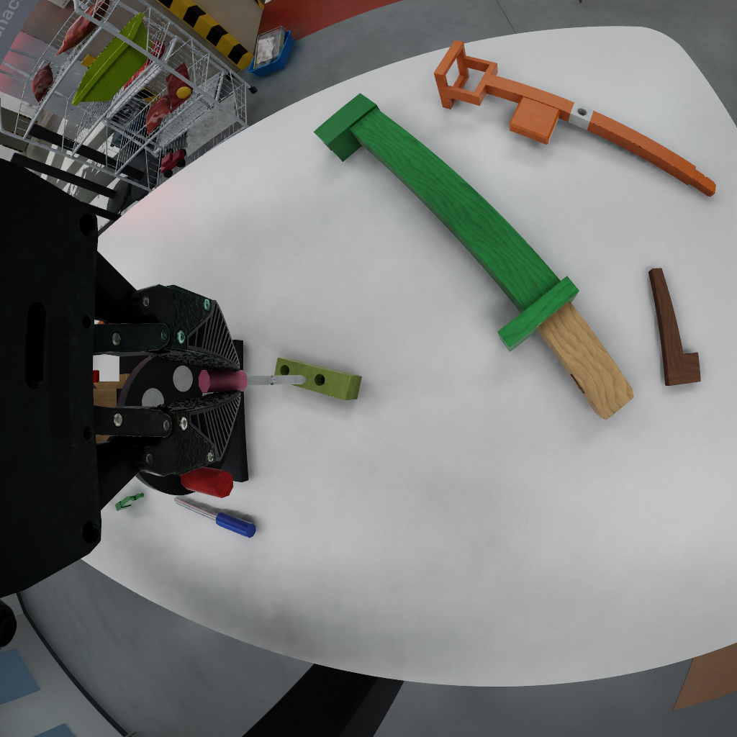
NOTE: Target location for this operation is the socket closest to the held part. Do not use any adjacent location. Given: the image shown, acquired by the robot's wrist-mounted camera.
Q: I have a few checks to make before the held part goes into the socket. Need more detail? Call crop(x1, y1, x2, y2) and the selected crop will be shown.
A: crop(250, 320, 350, 420)
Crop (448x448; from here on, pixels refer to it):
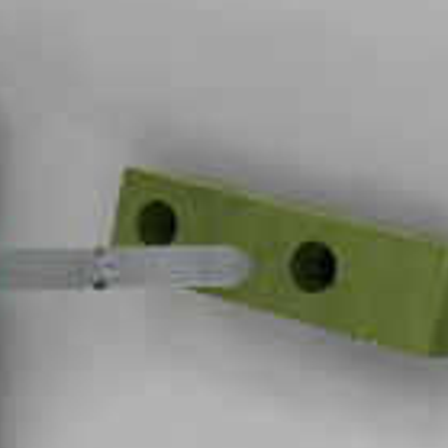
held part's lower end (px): (245, 265)
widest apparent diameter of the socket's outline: 54 px
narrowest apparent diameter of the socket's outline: 46 px
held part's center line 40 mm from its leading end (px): (49, 269)
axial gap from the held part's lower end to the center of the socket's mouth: 20.4 mm
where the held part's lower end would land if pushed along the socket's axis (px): (312, 266)
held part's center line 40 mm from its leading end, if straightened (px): (84, 264)
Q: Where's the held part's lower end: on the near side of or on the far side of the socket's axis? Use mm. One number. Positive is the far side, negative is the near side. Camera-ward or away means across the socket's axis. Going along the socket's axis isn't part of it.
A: 0.1
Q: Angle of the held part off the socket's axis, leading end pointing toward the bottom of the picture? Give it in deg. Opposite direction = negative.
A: -1.2
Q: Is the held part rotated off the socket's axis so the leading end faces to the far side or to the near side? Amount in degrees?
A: near side, 9.6°
